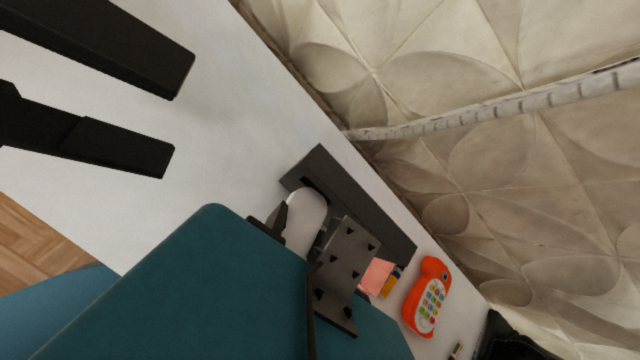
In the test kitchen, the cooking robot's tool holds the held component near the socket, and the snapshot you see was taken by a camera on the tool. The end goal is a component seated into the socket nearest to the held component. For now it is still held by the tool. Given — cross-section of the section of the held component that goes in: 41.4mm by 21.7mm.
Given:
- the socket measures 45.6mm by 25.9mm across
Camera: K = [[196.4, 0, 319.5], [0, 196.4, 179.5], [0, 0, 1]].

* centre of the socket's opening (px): (316, 192)
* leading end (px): (314, 193)
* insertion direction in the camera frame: [0.62, -0.69, 0.37]
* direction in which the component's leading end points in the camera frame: [0.42, -0.74, 0.53]
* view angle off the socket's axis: 72°
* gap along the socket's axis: 2.8 mm
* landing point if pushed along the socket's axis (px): (316, 191)
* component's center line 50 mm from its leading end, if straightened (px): (283, 229)
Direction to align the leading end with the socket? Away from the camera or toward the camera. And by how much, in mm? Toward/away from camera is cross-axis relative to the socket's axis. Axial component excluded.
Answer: Unclear from this view: probably between 4.0 mm toward and 11.0 mm away. I'd look again from closer, or from another side.
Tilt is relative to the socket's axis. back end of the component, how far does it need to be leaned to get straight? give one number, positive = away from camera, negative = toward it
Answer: +11°
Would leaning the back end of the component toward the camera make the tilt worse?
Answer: Yes
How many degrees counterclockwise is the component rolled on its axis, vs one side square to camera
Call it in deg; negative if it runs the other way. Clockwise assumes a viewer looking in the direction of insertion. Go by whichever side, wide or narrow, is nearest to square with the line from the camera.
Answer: -18
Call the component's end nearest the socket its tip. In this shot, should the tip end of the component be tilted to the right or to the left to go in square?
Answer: It should be tilted to the right.
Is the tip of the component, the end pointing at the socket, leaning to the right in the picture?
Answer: No
